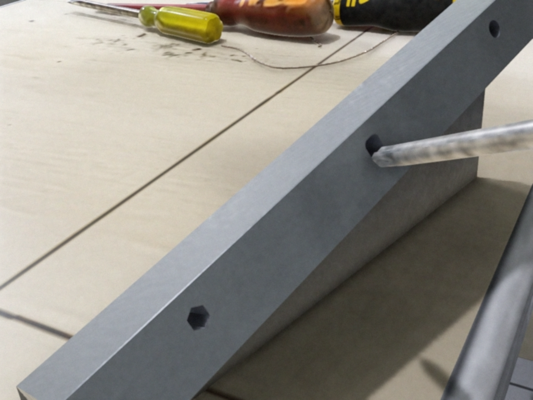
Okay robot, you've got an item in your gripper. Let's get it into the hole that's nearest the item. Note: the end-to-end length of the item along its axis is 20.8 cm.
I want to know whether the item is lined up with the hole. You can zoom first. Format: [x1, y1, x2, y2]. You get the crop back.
[350, 110, 460, 220]
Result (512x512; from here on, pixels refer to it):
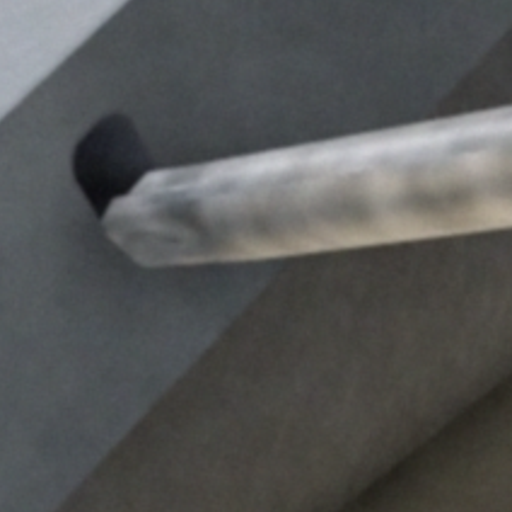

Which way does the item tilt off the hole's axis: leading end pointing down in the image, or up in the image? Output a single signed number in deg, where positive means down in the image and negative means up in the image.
0

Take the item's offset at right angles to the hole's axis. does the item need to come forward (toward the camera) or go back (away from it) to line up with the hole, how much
back, 3.9 mm

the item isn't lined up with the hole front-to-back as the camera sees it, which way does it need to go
back, away from the camera

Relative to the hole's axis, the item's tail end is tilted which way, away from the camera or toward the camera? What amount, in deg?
Toward, 15°

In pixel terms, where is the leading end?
[110, 225]

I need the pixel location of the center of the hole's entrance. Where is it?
[114, 168]

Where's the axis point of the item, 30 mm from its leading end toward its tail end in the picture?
[402, 179]

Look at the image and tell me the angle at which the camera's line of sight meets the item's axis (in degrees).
29°

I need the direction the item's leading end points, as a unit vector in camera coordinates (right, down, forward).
[-0.34, 0.02, 0.94]

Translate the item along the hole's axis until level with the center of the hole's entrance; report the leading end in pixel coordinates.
[78, 230]
